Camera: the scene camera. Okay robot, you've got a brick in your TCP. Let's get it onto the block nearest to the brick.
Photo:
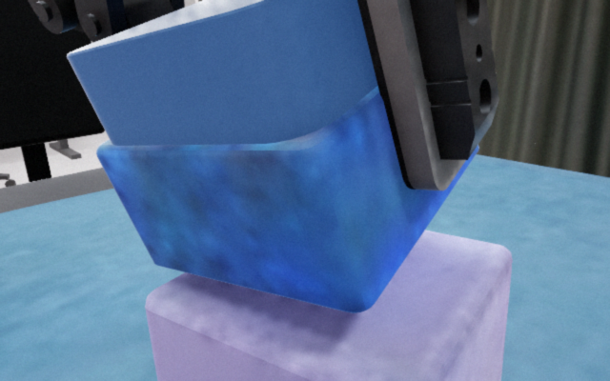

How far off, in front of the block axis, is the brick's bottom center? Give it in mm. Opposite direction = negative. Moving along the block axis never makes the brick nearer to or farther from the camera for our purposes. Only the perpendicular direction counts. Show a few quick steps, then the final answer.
Bottom at (317, 204), block at (338, 266)
Gap along the axis ≈ 15.3 mm
Pushed straight on, it lands at (319, 259)
Its miss has a component of 7.6 px away from the viewer
Scale that way ≈ 1.77 px/mm
Offset = 7.6 / 1.77 = 4.3 mm
Answer: -4.3
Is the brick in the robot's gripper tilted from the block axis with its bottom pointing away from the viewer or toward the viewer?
Away
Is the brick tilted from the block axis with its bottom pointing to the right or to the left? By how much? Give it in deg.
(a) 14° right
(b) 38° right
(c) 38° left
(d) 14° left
a
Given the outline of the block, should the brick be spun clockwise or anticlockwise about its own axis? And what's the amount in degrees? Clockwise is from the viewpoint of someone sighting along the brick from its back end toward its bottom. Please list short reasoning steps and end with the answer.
Across its bottom, its midline runs from (231, 197) to (436, 215)
Matched to the block, that would run from (228, 199) to (438, 211)
So it's rolled about 2° clockwise
Answer: 2° anticlockwise
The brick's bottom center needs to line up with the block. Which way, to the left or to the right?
Right
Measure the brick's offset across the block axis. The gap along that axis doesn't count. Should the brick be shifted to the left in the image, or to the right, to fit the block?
It should be shifted to the right.
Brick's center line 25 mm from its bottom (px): (287, 113)
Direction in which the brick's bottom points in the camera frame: [0.29, 0.85, 0.44]
